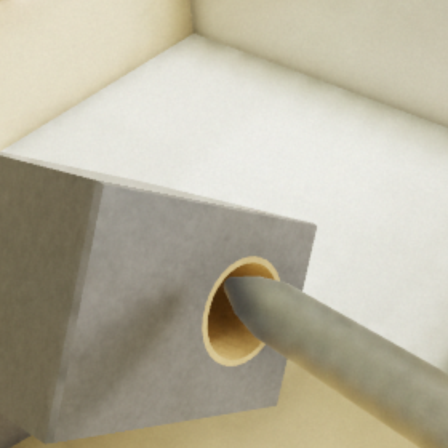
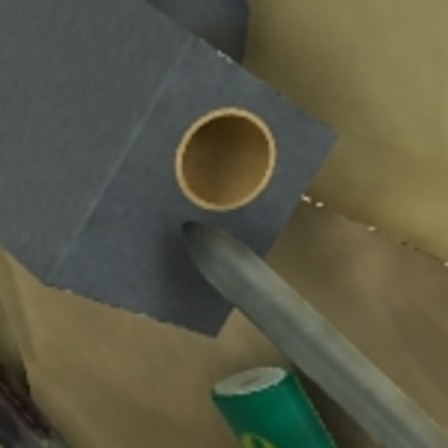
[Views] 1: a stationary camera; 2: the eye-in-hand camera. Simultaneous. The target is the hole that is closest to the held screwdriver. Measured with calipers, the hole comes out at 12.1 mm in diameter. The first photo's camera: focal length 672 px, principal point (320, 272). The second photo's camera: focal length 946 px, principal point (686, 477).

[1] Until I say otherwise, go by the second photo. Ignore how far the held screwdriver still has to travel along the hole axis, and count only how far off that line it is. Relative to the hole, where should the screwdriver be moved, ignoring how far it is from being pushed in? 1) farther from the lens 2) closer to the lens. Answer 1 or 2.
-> 1
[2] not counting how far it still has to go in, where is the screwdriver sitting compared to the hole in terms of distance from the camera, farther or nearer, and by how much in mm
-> nearer, 3 mm
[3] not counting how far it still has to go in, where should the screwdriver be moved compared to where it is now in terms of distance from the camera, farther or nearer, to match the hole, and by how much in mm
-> farther, 3 mm
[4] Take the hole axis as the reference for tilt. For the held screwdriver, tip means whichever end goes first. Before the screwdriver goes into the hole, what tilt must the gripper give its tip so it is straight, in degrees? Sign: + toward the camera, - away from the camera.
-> -8°
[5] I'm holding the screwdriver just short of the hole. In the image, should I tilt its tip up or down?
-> Down
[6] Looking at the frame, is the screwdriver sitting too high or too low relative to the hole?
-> Too low
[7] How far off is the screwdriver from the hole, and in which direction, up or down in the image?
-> 9 mm down
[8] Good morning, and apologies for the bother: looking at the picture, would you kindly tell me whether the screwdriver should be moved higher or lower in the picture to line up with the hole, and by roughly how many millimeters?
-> Higher, by 9 mm
